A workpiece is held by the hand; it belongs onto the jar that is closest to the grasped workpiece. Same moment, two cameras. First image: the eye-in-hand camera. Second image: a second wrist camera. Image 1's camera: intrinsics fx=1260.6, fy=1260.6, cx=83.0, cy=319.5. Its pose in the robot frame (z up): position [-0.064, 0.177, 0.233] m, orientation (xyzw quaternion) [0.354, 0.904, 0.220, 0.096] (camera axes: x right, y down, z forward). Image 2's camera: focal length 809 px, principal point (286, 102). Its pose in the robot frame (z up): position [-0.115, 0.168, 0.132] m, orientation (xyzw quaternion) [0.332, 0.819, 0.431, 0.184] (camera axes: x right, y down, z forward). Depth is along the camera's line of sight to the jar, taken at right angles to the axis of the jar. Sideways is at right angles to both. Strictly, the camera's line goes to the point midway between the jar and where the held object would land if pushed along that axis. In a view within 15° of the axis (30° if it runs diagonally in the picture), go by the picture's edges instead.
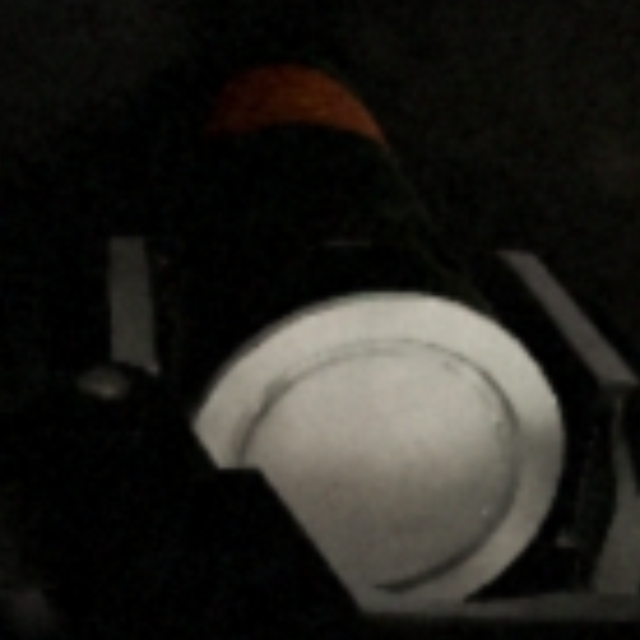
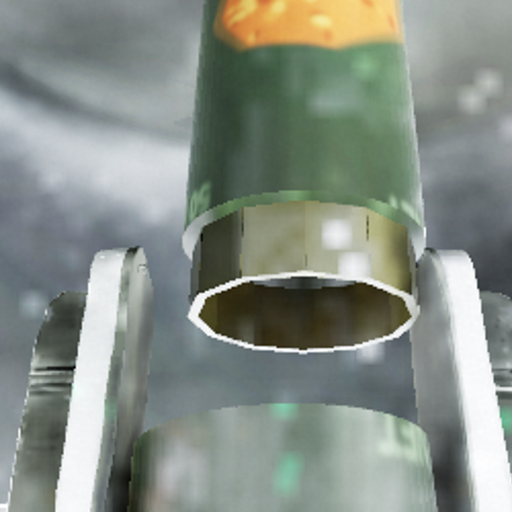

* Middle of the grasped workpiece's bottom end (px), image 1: (342, 407)
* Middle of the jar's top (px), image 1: (334, 365)
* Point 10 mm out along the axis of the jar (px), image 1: (347, 405)
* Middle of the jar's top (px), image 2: (304, 317)
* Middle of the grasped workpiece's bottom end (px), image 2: (281, 451)
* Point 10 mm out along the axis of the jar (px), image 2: (304, 383)
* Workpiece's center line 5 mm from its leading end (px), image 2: (282, 491)
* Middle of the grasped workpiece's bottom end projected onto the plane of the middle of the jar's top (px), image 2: (283, 303)
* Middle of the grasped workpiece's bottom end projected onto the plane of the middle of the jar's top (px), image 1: (315, 323)
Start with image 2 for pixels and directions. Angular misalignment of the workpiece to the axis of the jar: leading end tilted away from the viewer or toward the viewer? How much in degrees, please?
Away, 4°
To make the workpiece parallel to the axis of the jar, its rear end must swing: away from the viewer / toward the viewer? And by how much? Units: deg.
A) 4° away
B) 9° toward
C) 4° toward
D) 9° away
A
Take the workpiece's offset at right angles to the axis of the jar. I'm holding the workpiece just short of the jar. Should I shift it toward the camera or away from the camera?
I should shift it away from the camera.
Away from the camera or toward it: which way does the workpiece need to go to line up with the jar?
away
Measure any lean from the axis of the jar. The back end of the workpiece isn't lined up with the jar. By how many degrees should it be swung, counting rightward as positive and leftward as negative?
-2°
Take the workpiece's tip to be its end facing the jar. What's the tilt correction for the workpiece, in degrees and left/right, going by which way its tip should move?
2° right
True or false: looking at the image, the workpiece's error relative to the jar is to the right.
False
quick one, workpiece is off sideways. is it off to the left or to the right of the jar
to the left
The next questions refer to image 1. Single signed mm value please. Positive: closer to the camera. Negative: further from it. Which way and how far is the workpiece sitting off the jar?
6.9
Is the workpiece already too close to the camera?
Yes
